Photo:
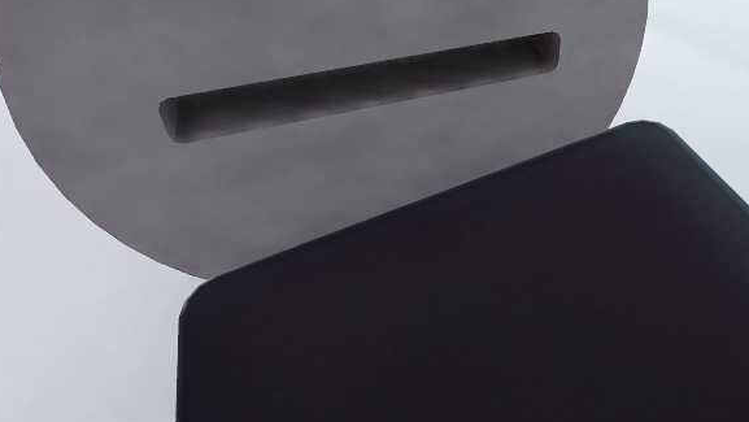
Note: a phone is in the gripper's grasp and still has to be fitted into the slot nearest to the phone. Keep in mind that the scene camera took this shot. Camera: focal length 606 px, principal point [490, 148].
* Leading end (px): [438, 208]
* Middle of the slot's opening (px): [379, 84]
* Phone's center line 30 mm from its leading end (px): [517, 388]
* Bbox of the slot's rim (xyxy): [159, 34, 560, 139]
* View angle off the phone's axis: 46°
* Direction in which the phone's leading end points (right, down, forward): [-0.35, -0.59, 0.73]
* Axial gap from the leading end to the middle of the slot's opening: 33 mm
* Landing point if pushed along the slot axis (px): [387, 90]
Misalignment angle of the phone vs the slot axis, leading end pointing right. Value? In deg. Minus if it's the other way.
0
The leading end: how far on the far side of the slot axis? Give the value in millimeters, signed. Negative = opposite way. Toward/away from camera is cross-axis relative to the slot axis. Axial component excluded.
2
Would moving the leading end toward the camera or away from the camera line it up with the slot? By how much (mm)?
Toward, 2 mm
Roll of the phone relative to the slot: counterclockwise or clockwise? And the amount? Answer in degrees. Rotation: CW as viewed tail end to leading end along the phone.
Counterclockwise, 9°
